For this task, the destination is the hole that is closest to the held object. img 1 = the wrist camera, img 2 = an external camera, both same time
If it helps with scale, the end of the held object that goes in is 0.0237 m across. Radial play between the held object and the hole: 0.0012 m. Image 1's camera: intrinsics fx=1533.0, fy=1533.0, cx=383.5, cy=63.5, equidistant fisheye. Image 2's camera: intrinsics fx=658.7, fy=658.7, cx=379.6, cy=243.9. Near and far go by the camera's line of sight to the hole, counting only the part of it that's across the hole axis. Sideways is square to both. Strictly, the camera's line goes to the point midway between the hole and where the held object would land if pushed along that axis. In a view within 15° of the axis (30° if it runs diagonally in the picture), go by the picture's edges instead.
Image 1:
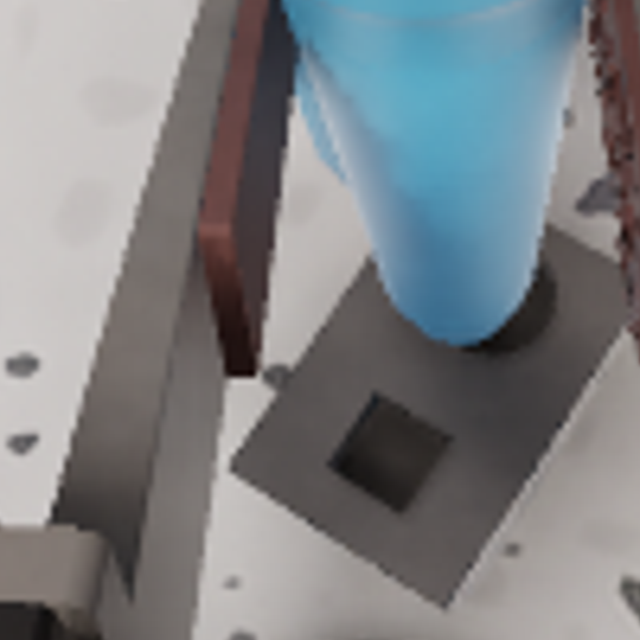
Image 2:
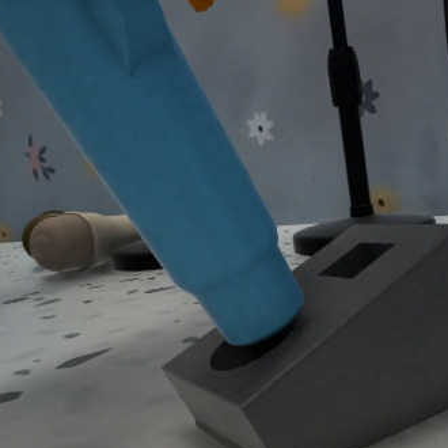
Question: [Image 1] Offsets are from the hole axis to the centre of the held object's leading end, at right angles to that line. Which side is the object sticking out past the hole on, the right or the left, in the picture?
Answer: left

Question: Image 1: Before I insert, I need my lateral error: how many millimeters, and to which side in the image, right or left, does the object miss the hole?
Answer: 6.7 mm, left
